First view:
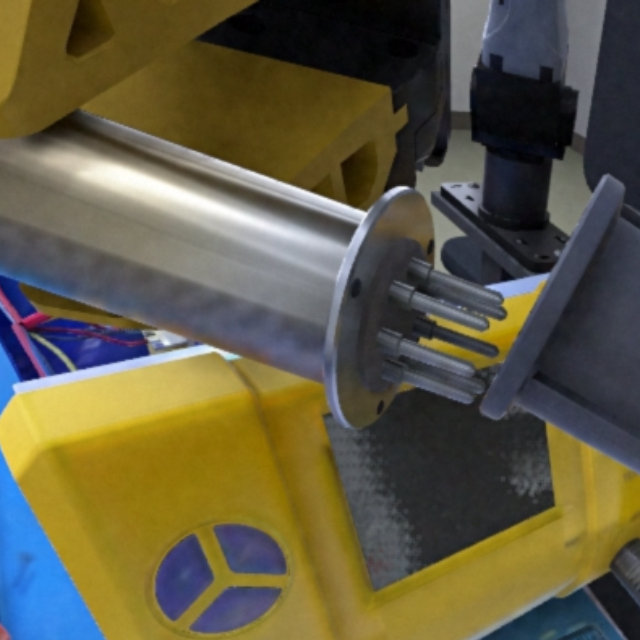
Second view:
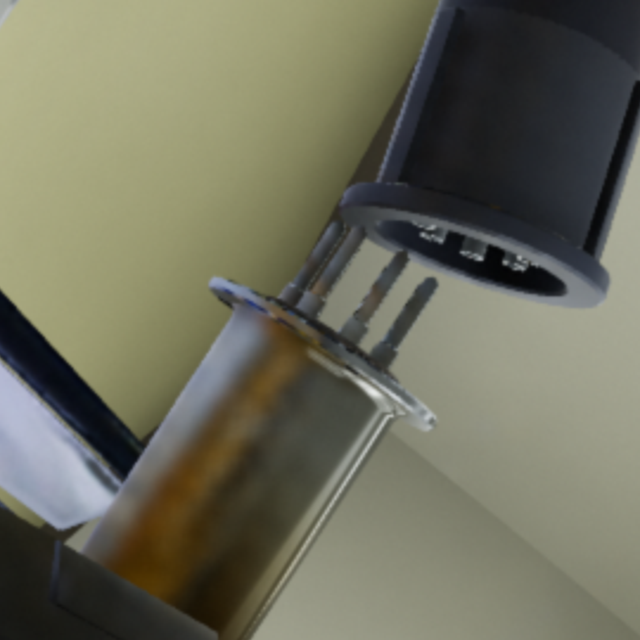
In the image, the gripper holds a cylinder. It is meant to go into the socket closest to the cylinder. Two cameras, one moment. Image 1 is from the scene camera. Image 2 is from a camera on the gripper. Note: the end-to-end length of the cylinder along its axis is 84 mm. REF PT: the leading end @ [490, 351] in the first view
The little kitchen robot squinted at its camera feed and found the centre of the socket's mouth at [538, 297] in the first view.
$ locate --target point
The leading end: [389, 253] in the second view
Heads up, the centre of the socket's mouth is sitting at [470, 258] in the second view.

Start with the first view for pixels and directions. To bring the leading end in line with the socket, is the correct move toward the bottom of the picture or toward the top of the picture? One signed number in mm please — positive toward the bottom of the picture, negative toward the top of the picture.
-8.4
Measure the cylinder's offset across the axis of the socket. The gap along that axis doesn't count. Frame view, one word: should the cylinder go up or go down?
up
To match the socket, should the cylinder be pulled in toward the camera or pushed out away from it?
Pulled in
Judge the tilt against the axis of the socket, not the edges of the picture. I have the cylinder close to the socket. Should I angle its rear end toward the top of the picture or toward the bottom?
Top
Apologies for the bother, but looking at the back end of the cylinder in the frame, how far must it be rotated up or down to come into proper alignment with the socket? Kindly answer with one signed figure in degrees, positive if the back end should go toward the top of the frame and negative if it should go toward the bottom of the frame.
+11.1°
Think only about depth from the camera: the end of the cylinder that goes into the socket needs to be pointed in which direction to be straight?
Away from the camera
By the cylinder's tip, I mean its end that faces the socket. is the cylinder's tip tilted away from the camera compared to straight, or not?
no
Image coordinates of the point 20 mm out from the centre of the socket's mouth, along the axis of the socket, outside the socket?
[377, 198]
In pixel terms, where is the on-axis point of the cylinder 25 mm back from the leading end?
[290, 281]
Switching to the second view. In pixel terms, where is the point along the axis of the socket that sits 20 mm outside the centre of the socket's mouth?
[409, 433]
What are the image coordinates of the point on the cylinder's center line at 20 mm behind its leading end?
[288, 406]
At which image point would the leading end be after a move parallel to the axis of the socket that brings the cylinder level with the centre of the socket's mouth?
[395, 236]
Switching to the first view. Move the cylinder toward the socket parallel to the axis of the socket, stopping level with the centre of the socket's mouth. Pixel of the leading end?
[505, 359]
